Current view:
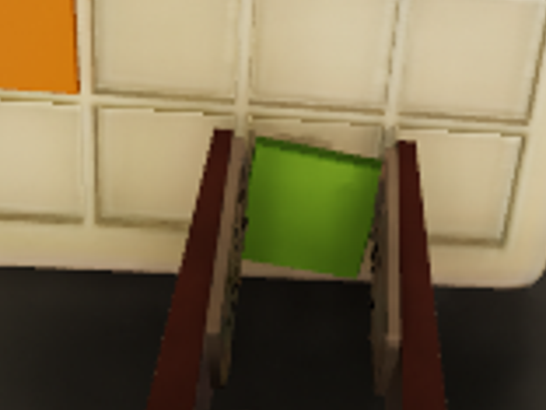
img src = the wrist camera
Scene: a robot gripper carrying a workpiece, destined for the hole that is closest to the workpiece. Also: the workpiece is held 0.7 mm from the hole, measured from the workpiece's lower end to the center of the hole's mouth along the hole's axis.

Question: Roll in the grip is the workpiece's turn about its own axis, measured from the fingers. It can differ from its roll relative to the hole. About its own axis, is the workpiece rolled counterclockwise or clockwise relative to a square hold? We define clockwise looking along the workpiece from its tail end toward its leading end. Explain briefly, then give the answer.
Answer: Across its leading end, its midline runs from (244, 192) to (371, 216)
Square in the fingers, that would run from (244, 200) to (372, 208)
So it's rolled about 8° clockwise
Final answer: Clockwise

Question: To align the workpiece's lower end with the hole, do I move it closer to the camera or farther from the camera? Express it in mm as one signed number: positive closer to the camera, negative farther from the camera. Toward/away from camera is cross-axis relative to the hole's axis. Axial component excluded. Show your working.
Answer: Leading end at (309, 204), hole at (310, 181)
Gap along the axis ≈ 0.7 mm
Pushed straight in, it lands at (309, 203)
Its miss has a component of 21.7 px farther from the camera
Scale that way ≈ 4.39 px/mm
Offset = 21.7 / 4.39 = 4.9 mm
Final answer: +4.9

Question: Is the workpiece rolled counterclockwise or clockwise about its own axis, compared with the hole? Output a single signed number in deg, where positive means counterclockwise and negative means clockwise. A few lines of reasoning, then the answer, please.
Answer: Across its leading end, its midline runs from (244, 192) to (371, 216)
Matched to the hole, that would run from (244, 199) to (372, 209)
So it's rolled about 7° clockwise
Final answer: -7

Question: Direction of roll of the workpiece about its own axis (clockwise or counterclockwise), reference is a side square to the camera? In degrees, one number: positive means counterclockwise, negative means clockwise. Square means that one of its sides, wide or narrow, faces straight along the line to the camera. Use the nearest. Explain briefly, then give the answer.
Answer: Across its leading end, its midline runs from (244, 192) to (371, 216)
Square to the camera, that would run from (244, 201) to (372, 208)
So it's rolled about 8° clockwise
Final answer: -8
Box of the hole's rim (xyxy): [239, 114, 384, 243]
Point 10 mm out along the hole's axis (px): (309, 204)
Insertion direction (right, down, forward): [-0.08, -0.41, 0.91]
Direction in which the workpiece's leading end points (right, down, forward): [-0.07, -0.43, 0.90]
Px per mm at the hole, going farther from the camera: 4.4
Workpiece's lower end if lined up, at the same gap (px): (310, 183)
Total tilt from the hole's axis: 1 degree
